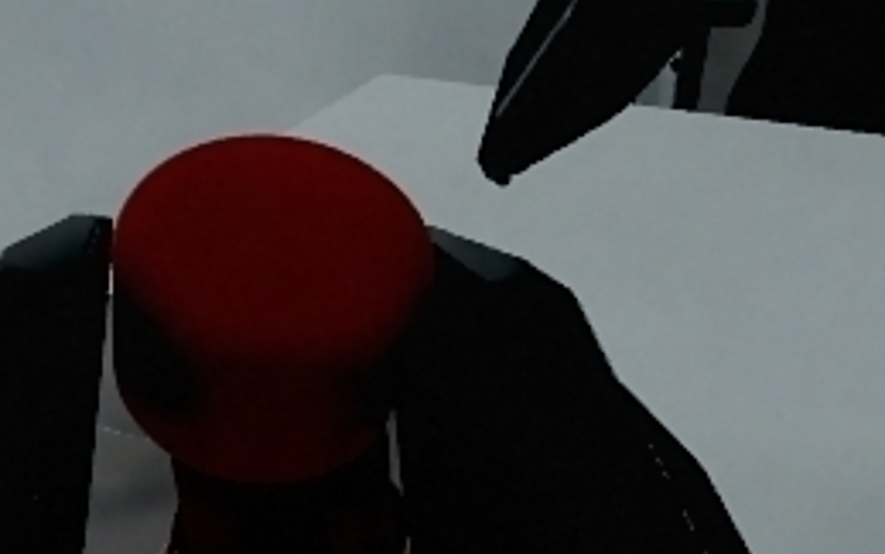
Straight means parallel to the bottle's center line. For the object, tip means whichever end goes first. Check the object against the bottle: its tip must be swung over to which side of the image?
Right

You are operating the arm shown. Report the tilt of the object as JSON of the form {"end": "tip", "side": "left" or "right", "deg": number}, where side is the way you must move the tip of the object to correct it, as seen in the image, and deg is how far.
{"end": "tip", "side": "right", "deg": 10}

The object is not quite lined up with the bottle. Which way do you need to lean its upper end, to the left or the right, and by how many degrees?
To the left, 10°

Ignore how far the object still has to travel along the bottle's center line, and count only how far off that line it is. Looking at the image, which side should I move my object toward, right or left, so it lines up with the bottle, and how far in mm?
Right, 1.7 mm

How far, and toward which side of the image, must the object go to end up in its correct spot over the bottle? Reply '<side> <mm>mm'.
right 1.7mm

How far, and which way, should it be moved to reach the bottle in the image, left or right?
1.7 mm right

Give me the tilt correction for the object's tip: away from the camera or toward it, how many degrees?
Toward the camera, 18°

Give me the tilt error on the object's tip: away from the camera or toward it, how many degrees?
Away from the camera, 18°
